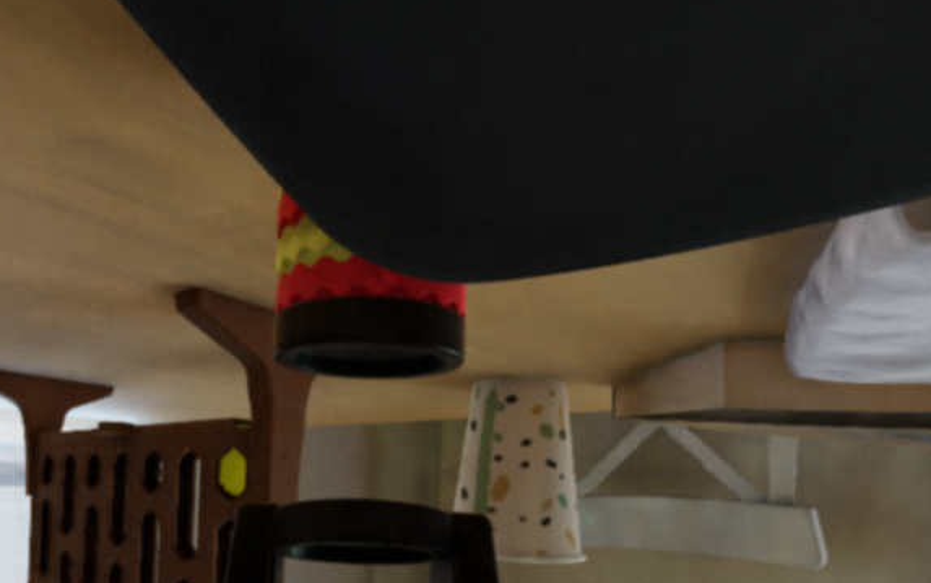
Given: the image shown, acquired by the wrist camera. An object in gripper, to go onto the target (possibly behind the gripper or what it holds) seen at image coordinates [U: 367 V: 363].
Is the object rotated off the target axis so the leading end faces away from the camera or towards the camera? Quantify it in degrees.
away, 14°
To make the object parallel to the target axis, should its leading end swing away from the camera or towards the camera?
towards
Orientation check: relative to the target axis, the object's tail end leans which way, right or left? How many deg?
0°
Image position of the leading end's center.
[360, 517]
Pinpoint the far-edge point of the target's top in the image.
[366, 380]
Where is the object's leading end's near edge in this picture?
[361, 498]
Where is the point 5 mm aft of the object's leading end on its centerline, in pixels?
[360, 546]
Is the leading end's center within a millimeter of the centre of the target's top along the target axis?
no
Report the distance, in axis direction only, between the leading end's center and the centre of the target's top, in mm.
26 mm
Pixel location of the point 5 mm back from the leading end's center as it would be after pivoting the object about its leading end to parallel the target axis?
[359, 546]
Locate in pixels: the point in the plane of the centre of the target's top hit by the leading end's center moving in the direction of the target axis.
[366, 365]
